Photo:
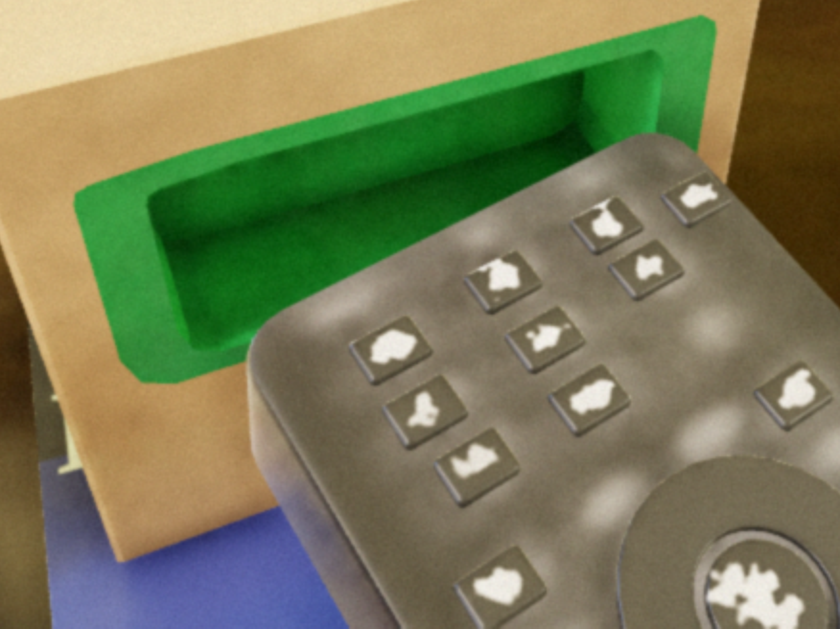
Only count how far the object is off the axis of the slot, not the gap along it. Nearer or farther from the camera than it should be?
farther
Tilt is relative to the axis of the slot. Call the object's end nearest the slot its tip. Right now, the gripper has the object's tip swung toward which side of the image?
Left
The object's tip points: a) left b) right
a
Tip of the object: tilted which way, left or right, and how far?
7.7° to the left
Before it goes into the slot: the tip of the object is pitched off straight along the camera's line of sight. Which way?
Toward the lens
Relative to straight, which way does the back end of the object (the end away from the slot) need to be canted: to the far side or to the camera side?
Camera side
